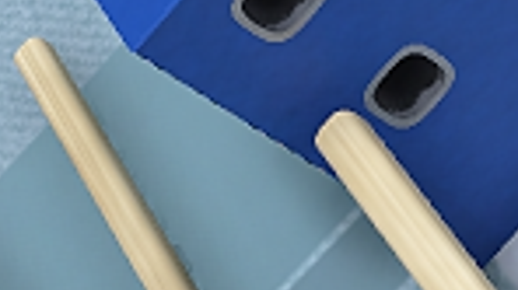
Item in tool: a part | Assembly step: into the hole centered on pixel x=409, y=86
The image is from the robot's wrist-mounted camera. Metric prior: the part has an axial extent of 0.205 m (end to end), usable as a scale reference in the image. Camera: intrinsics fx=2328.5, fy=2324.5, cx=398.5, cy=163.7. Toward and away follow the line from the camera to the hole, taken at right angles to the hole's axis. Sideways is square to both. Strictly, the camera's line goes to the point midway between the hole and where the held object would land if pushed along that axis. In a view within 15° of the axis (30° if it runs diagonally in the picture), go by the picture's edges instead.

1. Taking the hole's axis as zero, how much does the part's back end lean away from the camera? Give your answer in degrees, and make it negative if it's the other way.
1
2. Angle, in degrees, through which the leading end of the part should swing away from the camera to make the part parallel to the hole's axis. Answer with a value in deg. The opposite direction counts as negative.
1
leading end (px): (339, 131)
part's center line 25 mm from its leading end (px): (451, 279)
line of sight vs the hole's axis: 44°
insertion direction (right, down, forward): [-0.44, -0.55, 0.71]
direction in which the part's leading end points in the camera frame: [-0.44, -0.57, 0.70]
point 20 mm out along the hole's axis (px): (500, 195)
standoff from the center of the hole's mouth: 2.7 mm
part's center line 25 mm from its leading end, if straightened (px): (452, 276)
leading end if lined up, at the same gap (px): (421, 100)
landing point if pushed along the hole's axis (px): (328, 116)
